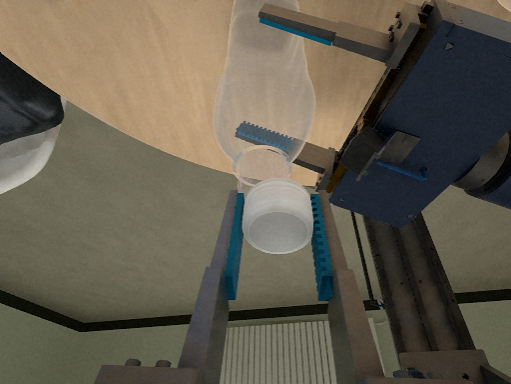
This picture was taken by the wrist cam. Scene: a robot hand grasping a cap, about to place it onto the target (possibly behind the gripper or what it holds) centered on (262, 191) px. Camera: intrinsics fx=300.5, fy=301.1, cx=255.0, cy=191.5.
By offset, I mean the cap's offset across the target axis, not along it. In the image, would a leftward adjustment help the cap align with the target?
Yes
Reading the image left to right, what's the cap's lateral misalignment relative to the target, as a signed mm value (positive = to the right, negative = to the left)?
+7.8 mm
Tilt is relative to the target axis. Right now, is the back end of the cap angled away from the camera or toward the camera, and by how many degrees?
Toward the camera, 12 degrees
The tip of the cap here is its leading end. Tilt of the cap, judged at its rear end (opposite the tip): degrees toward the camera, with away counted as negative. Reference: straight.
12°
